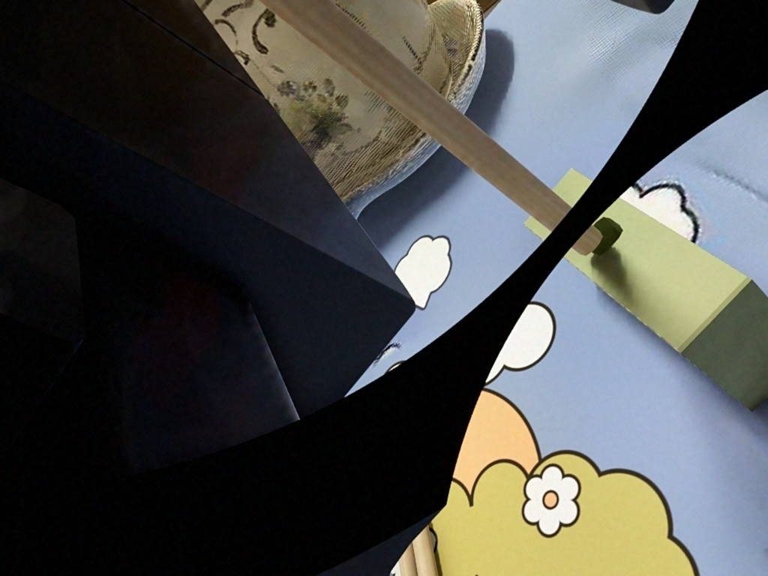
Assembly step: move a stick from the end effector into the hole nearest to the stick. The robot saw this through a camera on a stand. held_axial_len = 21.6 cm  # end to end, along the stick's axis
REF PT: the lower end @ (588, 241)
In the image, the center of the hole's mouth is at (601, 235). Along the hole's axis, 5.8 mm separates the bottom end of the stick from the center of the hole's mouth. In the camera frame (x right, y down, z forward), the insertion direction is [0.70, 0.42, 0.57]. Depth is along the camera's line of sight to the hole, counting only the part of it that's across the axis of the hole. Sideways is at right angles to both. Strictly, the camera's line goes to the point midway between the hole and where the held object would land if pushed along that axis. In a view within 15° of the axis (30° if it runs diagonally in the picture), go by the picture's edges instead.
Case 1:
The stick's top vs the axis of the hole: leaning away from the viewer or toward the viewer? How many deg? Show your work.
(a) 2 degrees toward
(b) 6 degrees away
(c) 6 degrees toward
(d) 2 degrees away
If it were straight, the stick would be seen about 44° from end-on
It's seen about 38° from end-on
Its top leans 44 - 38 = 6° toward the viewer, so its lower end points away from the viewer
Answer: c
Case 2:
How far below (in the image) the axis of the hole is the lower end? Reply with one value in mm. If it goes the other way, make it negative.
+2.9
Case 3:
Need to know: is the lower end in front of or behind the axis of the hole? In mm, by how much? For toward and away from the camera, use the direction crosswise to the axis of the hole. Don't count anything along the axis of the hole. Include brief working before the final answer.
Lower end at (588, 241), hole at (601, 235)
Gap along the axis ≈ 5.8 mm
Pushed straight in, it lands at (601, 253)
Its miss has a component of 12.8 px toward the viewer
Scale that way ≈ 3.33 px/mm
Offset = 12.8 / 3.33 = 3.8 mm
Answer: 3.8 mm in front
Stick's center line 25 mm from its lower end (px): (525, 190)
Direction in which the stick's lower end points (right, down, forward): [0.68, 0.36, 0.64]
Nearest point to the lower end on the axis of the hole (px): (588, 223)
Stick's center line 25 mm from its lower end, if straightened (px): (521, 183)
